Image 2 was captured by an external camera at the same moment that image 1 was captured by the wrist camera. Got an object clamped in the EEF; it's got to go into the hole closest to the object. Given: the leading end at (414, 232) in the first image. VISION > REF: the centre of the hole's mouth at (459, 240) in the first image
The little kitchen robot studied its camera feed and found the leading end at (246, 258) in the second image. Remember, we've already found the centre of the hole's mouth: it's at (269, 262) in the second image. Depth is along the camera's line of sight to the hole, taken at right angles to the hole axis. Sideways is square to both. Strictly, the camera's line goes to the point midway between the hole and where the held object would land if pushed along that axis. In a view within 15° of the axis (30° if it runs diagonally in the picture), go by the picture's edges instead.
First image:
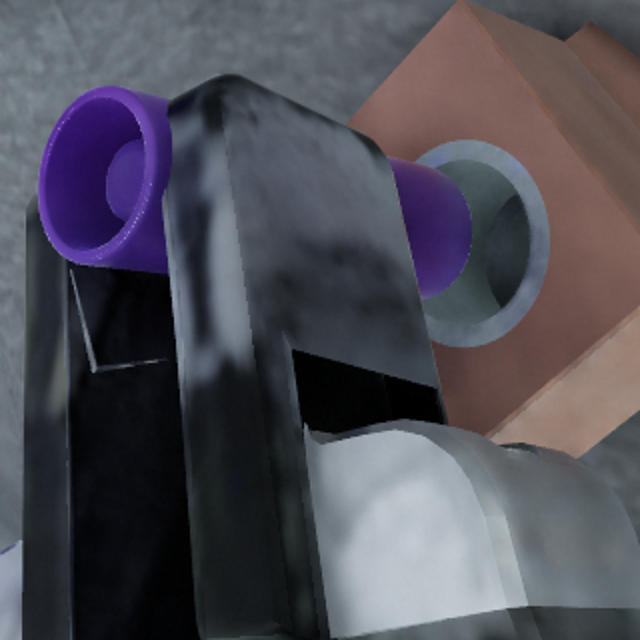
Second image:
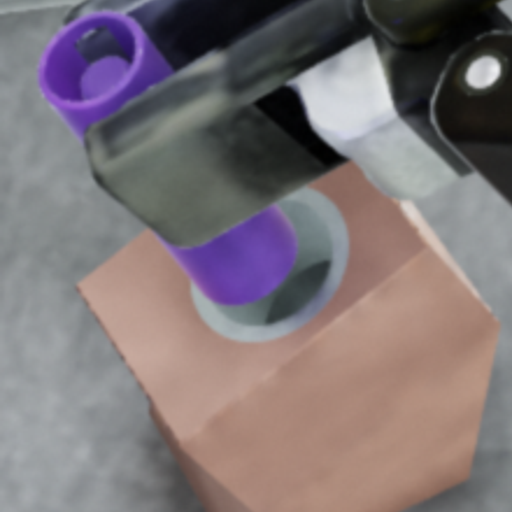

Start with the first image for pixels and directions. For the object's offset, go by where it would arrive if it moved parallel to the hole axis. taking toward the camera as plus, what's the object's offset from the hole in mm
-1.9 mm

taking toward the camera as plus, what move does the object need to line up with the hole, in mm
+1.9 mm

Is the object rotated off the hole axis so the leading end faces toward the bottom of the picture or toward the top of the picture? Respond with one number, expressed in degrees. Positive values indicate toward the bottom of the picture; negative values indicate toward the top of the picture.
0

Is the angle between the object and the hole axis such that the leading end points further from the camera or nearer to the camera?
further
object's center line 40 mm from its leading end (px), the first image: (136, 181)
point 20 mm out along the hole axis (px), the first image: (333, 218)
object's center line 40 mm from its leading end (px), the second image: (107, 81)
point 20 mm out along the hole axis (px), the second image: (198, 191)
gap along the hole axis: 5.3 mm
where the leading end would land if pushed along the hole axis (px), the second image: (264, 276)
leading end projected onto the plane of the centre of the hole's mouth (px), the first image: (445, 237)
